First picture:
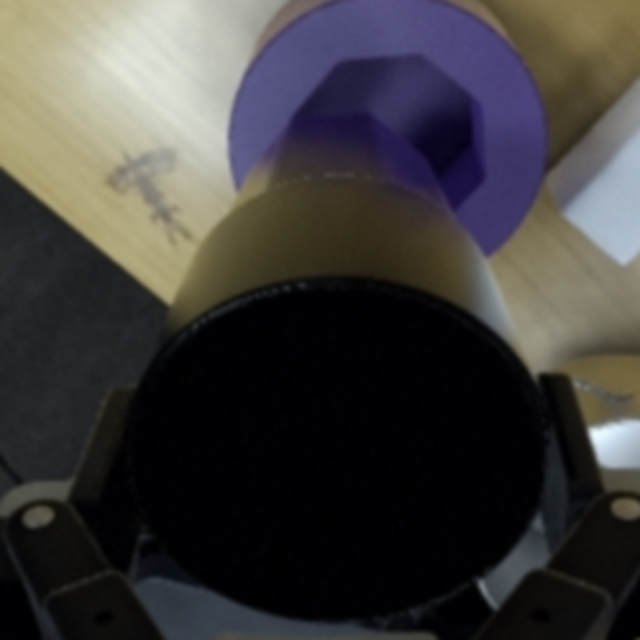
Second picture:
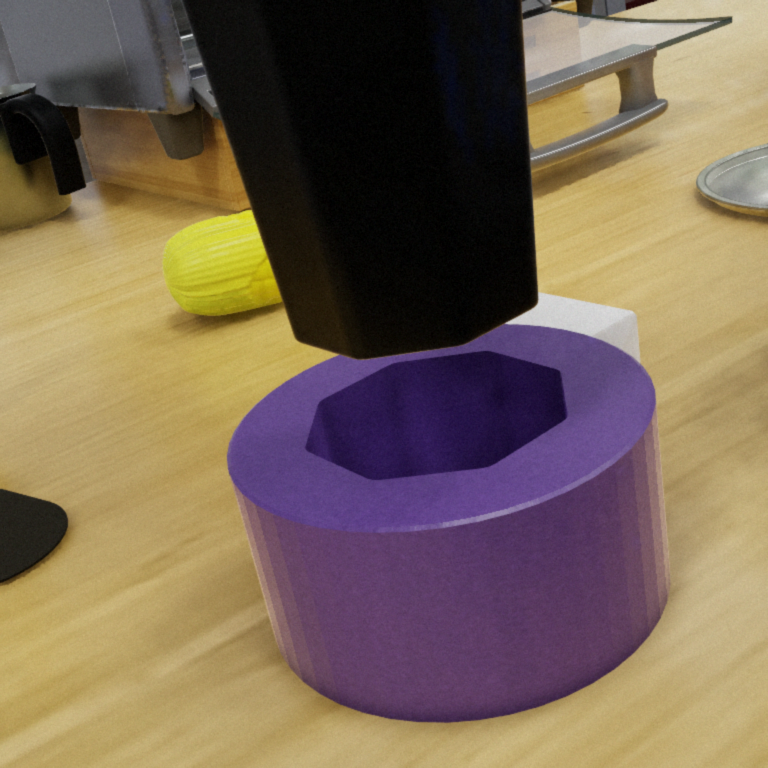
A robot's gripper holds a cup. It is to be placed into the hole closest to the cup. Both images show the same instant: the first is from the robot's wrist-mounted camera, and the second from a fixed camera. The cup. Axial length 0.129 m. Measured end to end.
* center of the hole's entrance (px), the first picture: (388,149)
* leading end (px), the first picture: (339,197)
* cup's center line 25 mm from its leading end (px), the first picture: (339,232)
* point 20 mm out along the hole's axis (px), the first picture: (390,172)
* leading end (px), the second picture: (417,307)
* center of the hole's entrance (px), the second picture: (435,409)
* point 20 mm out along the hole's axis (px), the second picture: (421,331)
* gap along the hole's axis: 31.8 mm
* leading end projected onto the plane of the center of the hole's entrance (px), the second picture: (441,439)
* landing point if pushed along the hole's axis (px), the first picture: (340,159)
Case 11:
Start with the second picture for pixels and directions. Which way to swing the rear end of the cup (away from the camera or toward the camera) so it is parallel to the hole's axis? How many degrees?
toward, 1°
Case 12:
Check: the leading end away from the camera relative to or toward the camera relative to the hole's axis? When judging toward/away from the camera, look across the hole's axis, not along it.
toward
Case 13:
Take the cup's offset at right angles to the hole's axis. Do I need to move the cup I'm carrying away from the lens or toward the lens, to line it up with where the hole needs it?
I need to move it away from the lens.
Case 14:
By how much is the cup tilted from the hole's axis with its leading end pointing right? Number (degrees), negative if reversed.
1
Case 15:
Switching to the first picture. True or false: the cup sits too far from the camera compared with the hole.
True
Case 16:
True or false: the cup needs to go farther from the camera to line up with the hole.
False
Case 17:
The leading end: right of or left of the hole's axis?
left
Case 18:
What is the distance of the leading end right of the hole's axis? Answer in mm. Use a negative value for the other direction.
-15.1
